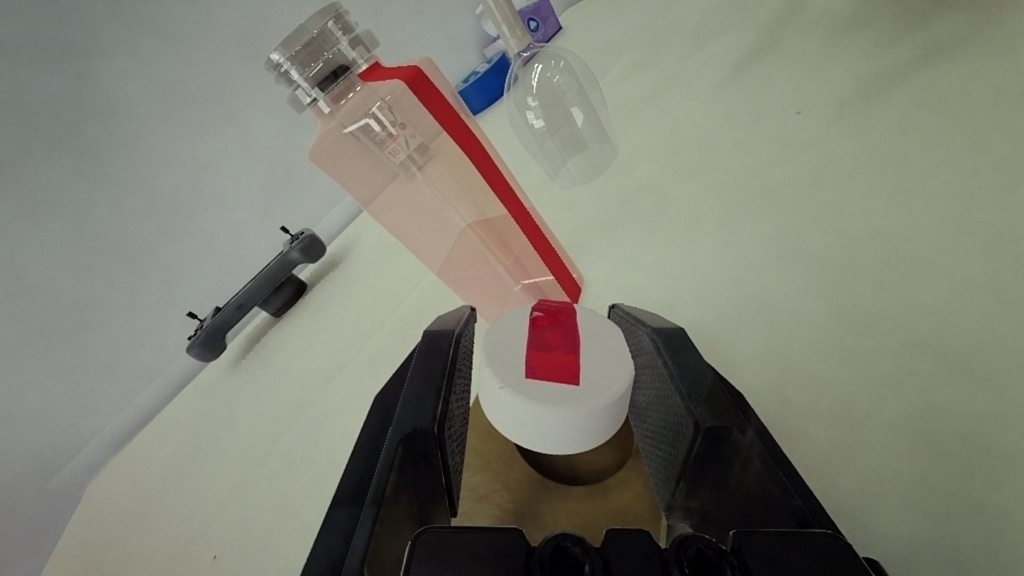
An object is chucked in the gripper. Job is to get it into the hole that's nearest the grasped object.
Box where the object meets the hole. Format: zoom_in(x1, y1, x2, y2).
zoom_in(370, 270, 670, 570)
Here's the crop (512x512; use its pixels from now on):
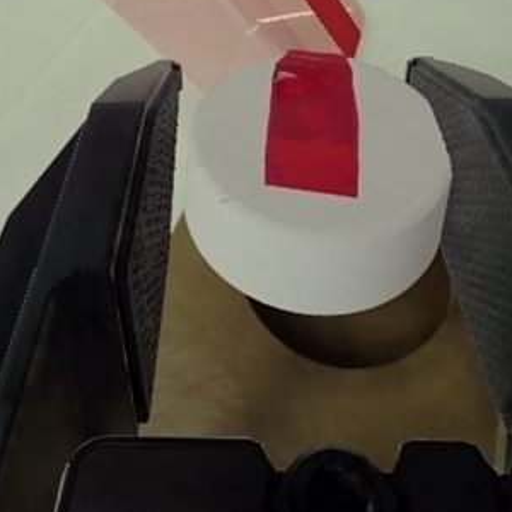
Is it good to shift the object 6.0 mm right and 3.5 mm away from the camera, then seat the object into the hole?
Not yet. Tilt the object's rear end 4.6° left and 11.5° toward the camera, pivoting on its leading end. Then make that move, and guide it straight in.
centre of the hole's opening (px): (345, 250)
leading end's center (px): (311, 195)
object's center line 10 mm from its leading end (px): (317, 150)
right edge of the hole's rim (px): (458, 258)
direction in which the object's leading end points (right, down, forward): [-0.01, 0.81, 0.58]
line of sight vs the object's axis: 40.3°
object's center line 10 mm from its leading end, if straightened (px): (311, 161)
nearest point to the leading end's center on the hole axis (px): (350, 177)
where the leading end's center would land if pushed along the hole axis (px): (313, 265)
